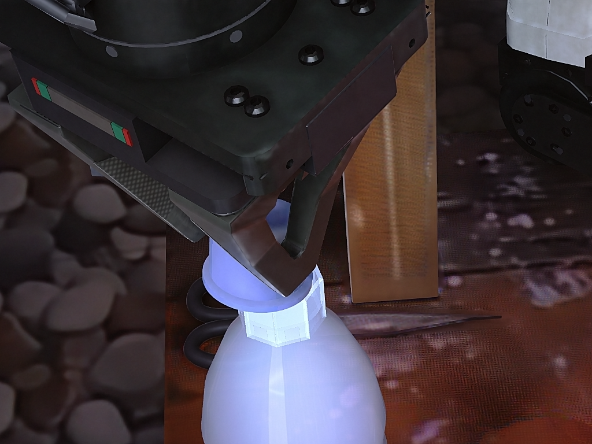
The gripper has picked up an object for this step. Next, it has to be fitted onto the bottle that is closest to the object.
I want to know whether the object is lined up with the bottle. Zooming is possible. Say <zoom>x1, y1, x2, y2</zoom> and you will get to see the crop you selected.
<zoom>140, 170, 360, 390</zoom>
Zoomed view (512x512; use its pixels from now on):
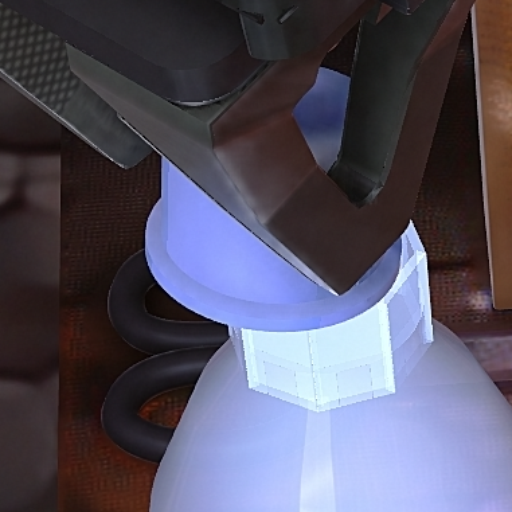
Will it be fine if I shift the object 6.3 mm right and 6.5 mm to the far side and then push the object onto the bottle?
Not yet. Swing the object's tail end 9° left and 4° to the near side, pivoting on its lower end. Then make that move, and guide it straight on.
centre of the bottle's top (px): (321, 250)
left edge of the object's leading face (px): (145, 249)
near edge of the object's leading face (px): (283, 332)
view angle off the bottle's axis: 47°
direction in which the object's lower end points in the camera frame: [-0.07, 0.81, 0.59]
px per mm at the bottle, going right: 7.6
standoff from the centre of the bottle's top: 7.1 mm
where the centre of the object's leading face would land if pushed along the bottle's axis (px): (278, 290)
